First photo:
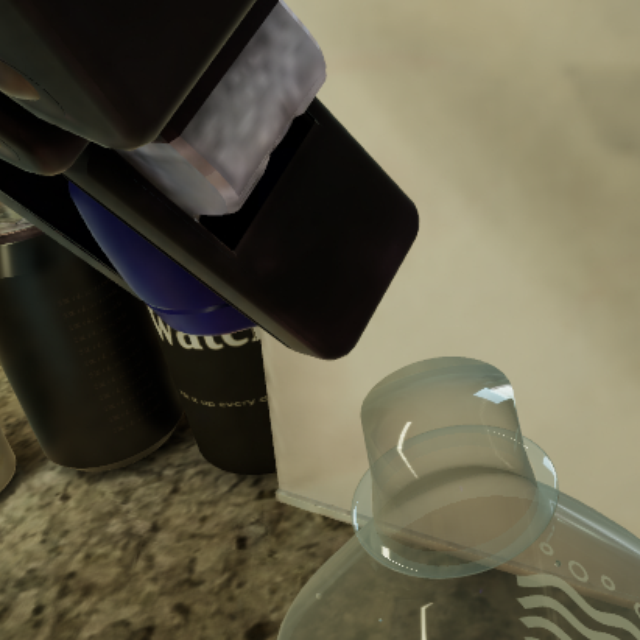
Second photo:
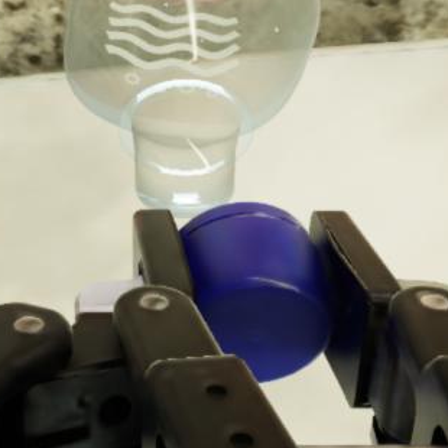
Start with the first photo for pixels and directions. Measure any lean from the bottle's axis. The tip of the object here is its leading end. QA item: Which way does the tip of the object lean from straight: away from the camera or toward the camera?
The tip leans 4° away from the camera.

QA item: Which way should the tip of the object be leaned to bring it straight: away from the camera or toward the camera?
The tip should be leaned 4° toward the camera.

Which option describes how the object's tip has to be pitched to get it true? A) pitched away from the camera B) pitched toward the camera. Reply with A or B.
B

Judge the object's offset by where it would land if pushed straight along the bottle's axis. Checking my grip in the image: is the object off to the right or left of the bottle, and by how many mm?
Left, 18.3 mm

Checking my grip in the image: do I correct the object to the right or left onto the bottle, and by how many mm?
Right, 18.3 mm

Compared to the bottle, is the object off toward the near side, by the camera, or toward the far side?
Toward the near side, 2.1 mm.

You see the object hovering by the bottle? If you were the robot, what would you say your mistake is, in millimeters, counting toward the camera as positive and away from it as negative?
+2.1 mm

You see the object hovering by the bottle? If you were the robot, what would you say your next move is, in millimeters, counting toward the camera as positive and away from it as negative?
-2.1 mm

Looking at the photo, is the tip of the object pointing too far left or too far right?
It's pointing too far right.
